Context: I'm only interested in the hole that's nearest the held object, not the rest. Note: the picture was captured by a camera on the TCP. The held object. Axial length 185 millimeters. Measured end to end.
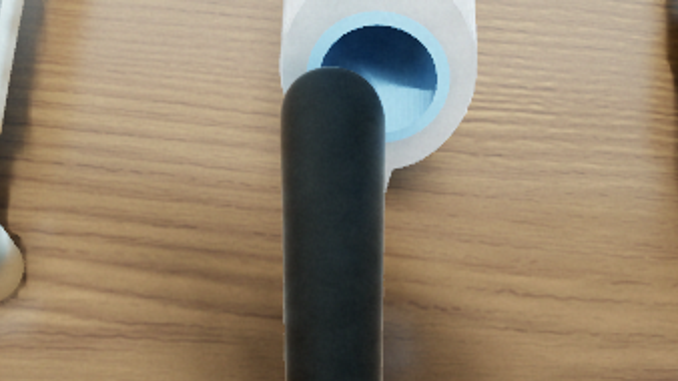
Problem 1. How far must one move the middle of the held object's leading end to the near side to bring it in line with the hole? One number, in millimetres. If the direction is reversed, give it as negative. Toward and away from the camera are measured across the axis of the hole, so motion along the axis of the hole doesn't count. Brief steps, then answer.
Leading end at (333, 101), hole at (378, 83)
Gap along the axis ≈ 0.5 mm
Pushed straight in, it lands at (333, 99)
Its miss has a component of 18.5 px to the far side
Scale that way ≈ 5.62 px/mm
Offset = 18.5 / 5.62 = 3.3 mm
Answer: 3.3
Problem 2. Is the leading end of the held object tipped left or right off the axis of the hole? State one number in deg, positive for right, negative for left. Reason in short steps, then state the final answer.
Leading end at (333, 101)
50 mm back along its center line: (332, 336)
If it were straight, that would be at (326, 334)
The difference has a component of 6.3 px right
At about 6.03 px/mm, that's 6.3 / 6.03 = 1.0 mm
Its back end leans asin(1.0 / 50) = 1° that way, so its leading end points left
Answer: -1
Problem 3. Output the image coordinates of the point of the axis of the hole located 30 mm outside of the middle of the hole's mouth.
(377, 218)
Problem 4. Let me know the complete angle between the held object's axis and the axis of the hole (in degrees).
1°
